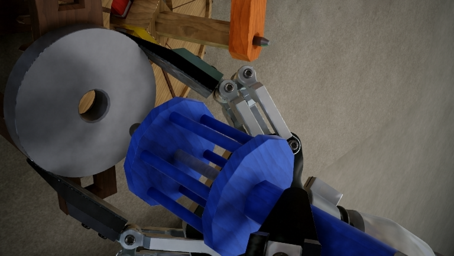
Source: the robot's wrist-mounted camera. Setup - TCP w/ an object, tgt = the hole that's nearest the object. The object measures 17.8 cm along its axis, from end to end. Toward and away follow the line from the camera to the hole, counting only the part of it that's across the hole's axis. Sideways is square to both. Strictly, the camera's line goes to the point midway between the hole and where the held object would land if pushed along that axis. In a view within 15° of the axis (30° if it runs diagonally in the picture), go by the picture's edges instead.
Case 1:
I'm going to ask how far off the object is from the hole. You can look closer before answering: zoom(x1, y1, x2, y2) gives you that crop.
zoom(50, 30, 200, 180)
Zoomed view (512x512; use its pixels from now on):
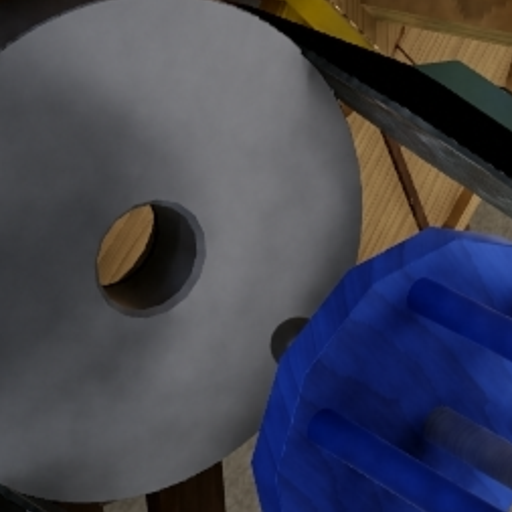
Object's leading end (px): (281, 335)
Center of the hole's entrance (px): (151, 259)
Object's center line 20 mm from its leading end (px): (375, 388)
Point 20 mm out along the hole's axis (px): (226, 301)
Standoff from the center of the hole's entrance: 30.7 mm
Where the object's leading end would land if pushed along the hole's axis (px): (164, 268)
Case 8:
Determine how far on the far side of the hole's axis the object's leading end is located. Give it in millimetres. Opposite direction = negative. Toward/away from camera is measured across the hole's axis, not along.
2.7
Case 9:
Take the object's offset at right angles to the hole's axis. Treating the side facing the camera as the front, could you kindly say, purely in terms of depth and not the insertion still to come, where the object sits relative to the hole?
Behind it
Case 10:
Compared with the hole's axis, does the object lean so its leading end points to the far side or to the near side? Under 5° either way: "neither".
neither
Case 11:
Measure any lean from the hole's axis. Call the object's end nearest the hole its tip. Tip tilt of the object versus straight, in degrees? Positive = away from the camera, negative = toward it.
-3.1°
